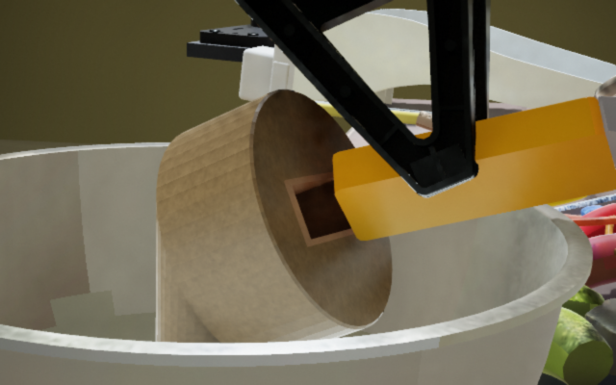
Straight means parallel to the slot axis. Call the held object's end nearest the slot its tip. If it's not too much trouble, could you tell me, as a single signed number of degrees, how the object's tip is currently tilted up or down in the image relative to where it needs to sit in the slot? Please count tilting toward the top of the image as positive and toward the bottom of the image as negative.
+8°

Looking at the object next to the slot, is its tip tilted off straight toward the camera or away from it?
Its tip is tilted off toward the camera.

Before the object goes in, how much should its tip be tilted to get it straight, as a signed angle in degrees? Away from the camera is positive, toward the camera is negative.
+12°

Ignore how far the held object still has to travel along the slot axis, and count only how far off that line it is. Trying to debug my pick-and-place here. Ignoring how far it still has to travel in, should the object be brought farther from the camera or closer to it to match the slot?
Closer
